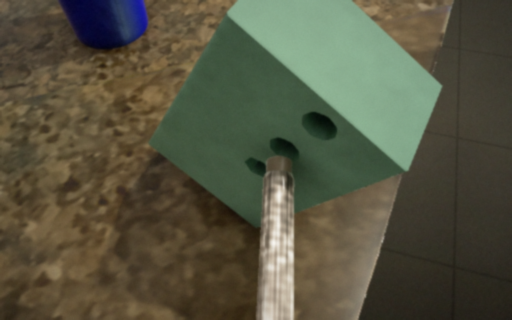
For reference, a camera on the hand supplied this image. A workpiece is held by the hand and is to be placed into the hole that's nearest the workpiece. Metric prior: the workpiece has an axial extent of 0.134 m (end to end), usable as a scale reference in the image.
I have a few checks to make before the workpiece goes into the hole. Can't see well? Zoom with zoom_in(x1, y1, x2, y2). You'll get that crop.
zoom_in(180, 100, 350, 270)
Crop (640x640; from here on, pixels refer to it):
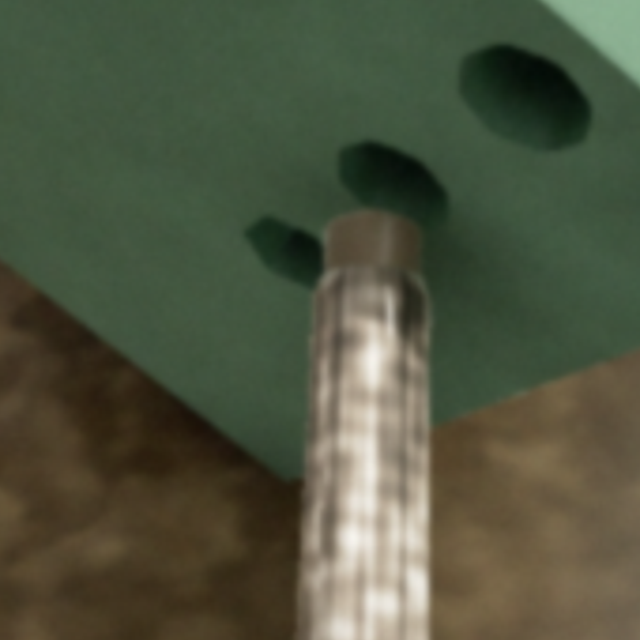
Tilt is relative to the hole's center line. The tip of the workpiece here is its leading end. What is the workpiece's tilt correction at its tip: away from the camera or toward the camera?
The tip needs 7° away from the camera.
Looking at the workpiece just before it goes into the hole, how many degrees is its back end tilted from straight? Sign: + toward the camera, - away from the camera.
-7°
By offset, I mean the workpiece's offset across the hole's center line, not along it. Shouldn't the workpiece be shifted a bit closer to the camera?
Yes
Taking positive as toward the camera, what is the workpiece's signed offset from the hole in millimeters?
-1.8 mm
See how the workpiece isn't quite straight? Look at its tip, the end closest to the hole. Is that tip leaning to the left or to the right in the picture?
Left
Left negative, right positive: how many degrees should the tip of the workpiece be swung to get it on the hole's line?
28°
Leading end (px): (373, 219)
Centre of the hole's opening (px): (392, 186)
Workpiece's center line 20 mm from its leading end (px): (367, 438)
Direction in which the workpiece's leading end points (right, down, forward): [0.05, -0.93, 0.36]
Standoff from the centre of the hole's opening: 0.0029 m
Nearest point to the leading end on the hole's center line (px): (378, 210)
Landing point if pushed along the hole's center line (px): (387, 196)
